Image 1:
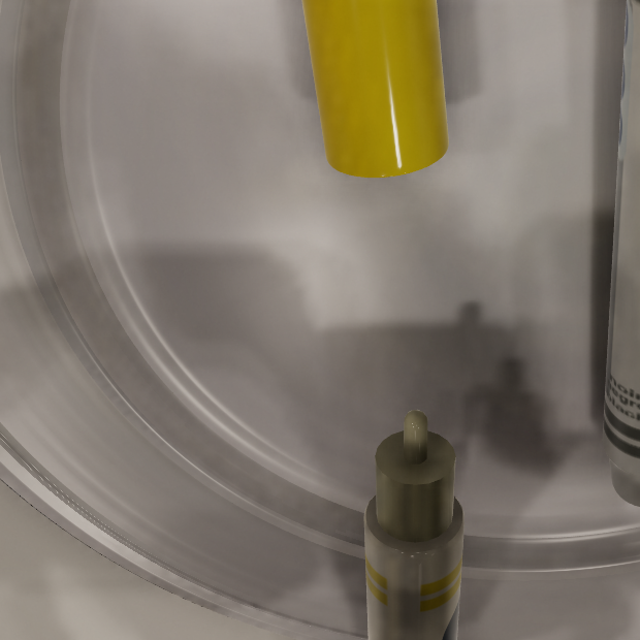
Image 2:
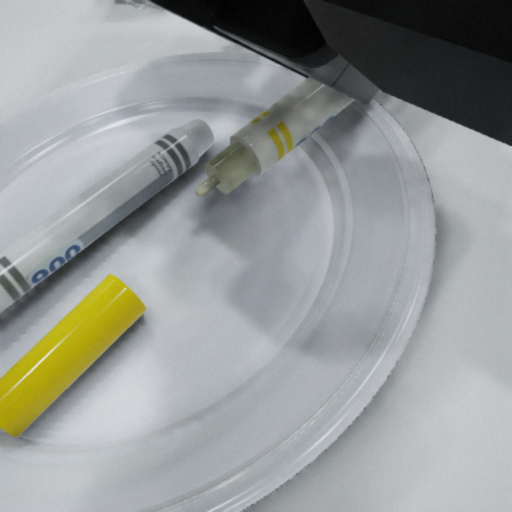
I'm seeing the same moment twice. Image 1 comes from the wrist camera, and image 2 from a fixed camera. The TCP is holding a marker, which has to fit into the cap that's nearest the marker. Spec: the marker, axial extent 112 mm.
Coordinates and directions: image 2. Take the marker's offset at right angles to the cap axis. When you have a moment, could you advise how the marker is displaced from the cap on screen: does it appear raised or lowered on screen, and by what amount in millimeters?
Raised, 6.5 mm

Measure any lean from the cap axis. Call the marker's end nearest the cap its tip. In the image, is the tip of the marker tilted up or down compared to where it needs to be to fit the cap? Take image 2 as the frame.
up

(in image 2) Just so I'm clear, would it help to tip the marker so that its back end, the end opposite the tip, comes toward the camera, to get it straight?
No

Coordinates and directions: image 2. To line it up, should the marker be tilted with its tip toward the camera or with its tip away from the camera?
Tilt it 3° with its tip toward the camera.

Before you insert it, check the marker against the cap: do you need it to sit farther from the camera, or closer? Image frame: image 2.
Farther
